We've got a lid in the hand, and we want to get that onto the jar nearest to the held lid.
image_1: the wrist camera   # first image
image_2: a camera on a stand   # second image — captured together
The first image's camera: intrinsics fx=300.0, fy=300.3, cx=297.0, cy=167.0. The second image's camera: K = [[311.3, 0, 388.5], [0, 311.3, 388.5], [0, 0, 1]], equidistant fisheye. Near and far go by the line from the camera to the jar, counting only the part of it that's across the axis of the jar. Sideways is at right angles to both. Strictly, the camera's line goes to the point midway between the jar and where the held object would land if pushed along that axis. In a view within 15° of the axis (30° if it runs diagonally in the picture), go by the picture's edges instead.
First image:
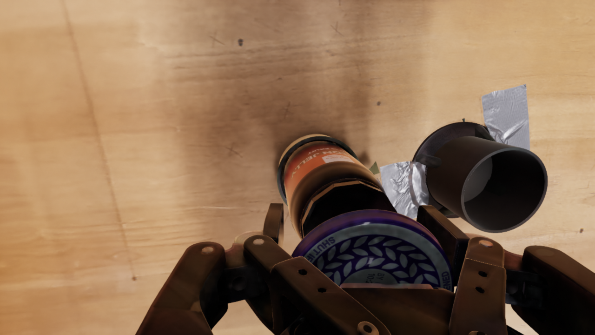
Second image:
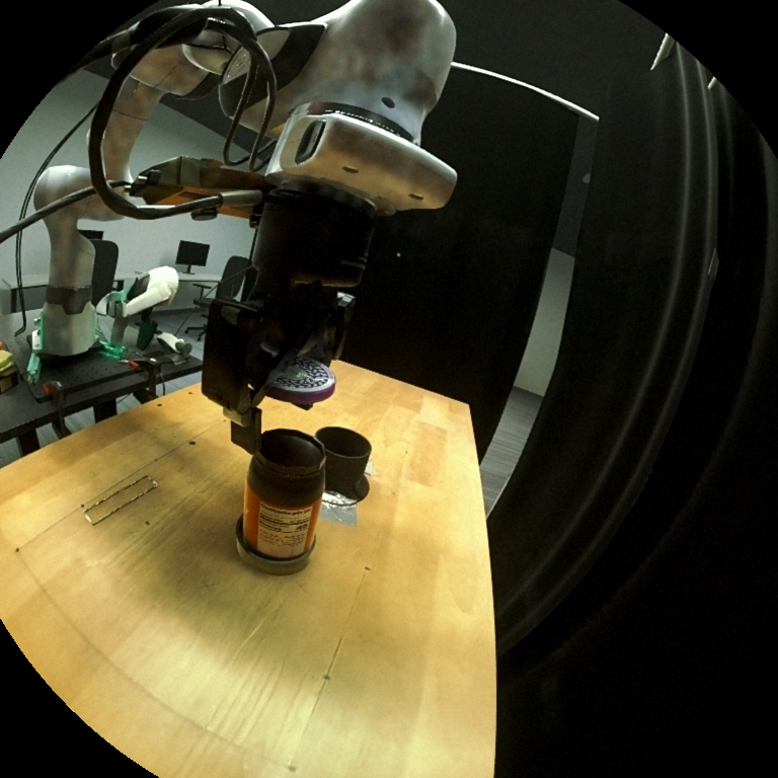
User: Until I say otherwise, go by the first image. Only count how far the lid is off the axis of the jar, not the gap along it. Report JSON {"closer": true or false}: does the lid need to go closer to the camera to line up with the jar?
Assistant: {"closer": false}
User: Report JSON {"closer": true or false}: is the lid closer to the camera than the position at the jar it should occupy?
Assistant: {"closer": true}
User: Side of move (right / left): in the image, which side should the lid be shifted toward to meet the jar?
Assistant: Right
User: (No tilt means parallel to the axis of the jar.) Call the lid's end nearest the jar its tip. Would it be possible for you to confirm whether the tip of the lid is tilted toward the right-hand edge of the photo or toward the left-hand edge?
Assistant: It is tilted toward the right-hand edge.
